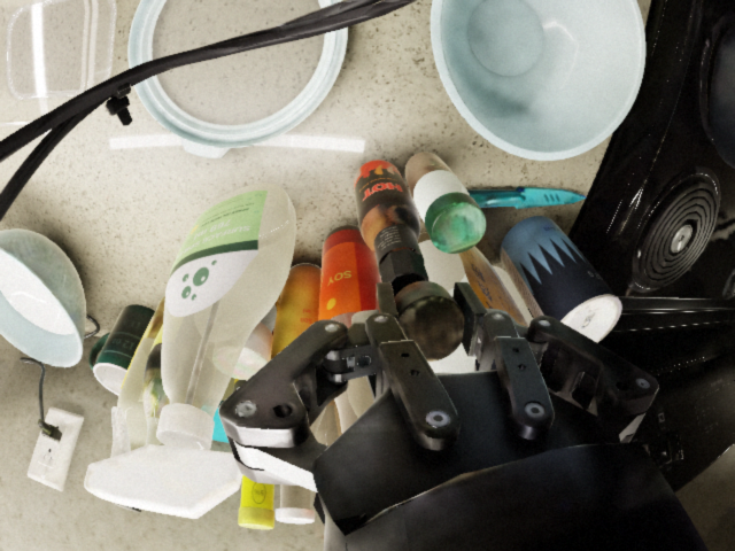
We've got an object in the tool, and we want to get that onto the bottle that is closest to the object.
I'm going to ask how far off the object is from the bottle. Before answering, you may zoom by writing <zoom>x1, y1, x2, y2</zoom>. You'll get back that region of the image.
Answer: <zoom>310, 200, 500, 390</zoom>
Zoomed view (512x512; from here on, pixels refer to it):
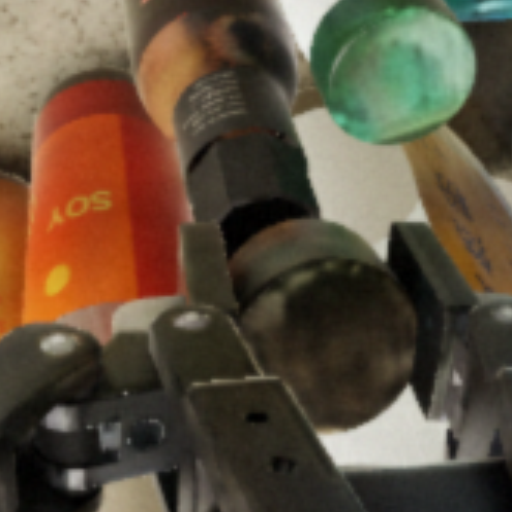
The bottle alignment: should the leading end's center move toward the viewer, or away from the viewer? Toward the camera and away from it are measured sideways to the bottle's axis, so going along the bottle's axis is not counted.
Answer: away
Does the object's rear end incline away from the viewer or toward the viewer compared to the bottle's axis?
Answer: toward
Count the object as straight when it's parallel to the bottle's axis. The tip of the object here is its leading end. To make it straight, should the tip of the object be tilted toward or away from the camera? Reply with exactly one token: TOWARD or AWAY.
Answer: TOWARD
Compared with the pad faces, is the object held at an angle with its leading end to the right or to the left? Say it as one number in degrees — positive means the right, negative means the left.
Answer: 0
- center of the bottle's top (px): (264, 240)
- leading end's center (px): (303, 300)
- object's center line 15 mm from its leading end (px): (317, 331)
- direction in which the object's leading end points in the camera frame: [-0.01, -0.26, 0.96]
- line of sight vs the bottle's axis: 44°
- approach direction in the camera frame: [-0.09, -0.64, 0.76]
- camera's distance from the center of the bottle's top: 19.8 cm
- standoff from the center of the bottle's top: 0.0251 m
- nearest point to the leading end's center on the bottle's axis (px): (286, 325)
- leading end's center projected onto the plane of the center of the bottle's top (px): (279, 216)
